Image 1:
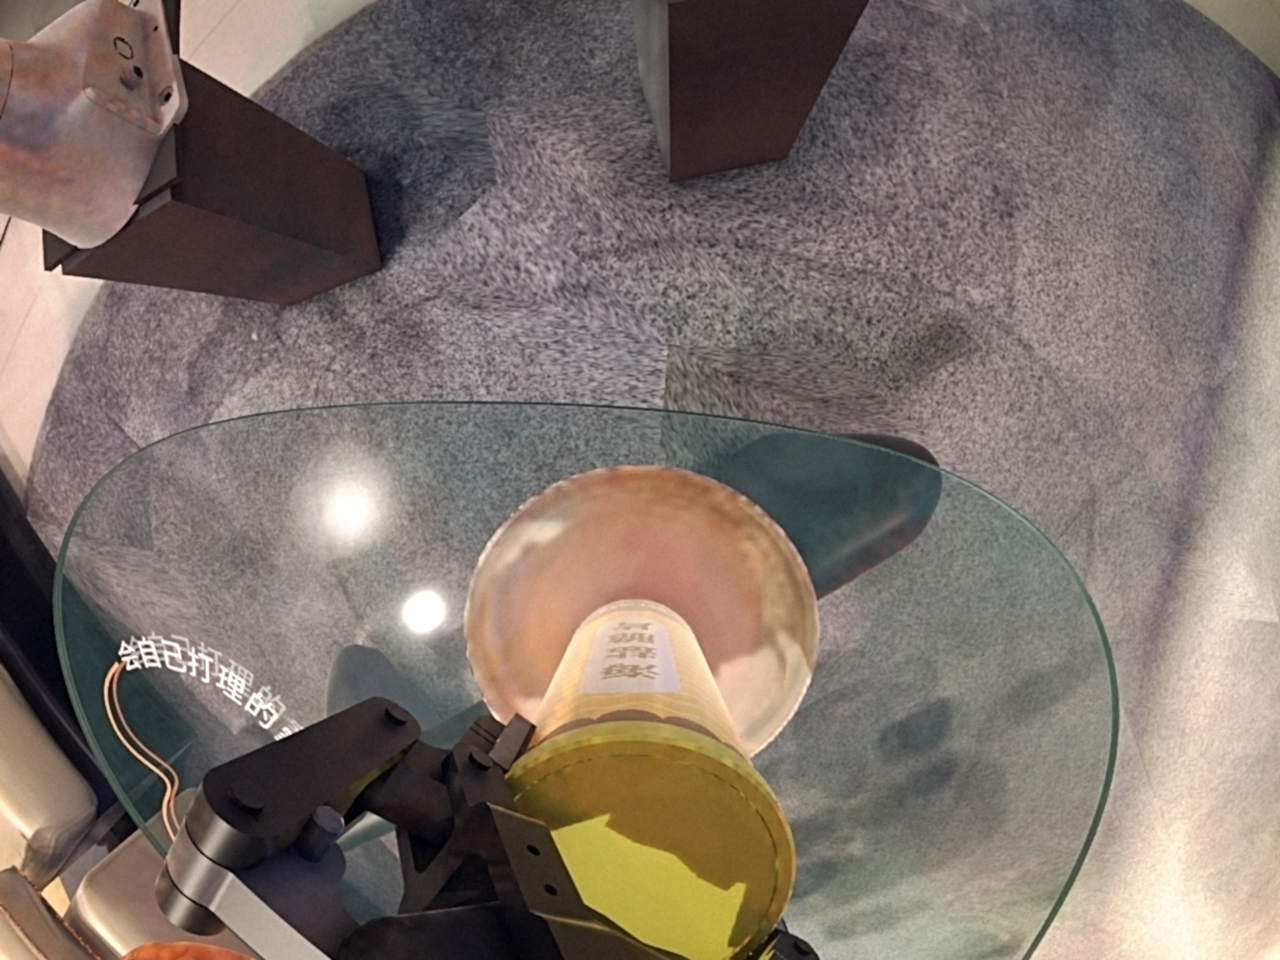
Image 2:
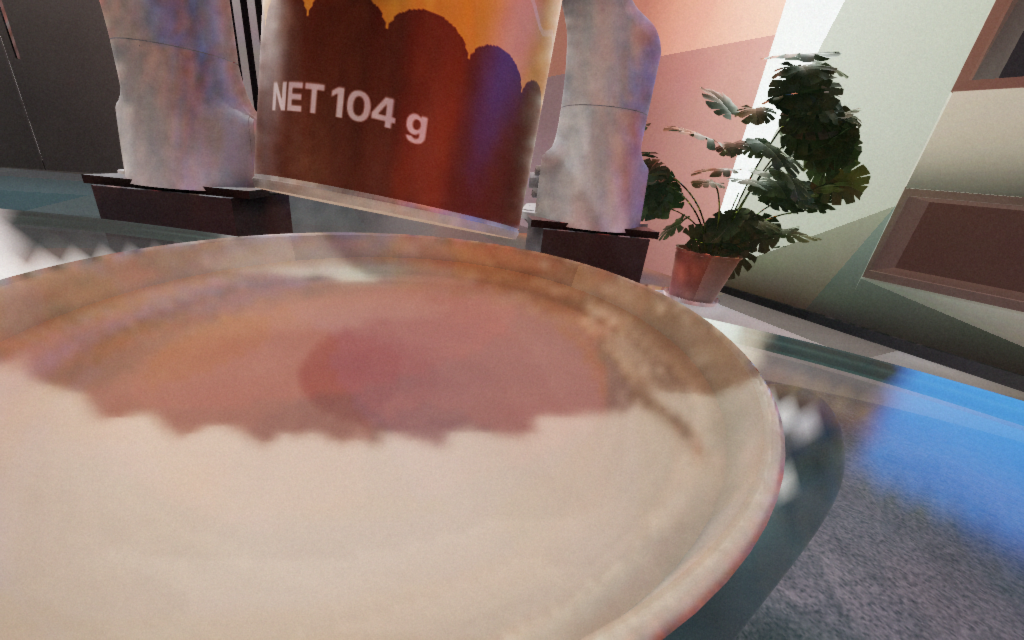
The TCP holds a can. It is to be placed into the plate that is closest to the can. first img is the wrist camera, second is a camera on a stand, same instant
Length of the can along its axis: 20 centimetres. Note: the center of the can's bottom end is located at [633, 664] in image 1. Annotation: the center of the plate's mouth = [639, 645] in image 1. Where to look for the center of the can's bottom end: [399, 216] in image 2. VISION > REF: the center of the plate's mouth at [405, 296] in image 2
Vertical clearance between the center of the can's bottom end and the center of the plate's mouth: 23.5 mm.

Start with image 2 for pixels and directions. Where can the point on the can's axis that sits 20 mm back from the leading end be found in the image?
[408, 141]

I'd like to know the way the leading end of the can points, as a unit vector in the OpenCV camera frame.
[-0.19, 0.96, 0.20]

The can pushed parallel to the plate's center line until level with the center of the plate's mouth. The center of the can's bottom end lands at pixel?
[399, 295]

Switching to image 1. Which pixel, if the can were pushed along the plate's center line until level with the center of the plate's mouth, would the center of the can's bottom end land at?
[636, 645]

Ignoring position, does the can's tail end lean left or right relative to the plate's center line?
Right

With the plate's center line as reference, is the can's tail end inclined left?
No

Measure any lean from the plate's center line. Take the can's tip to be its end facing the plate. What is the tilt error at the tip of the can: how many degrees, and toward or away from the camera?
12° away from the camera
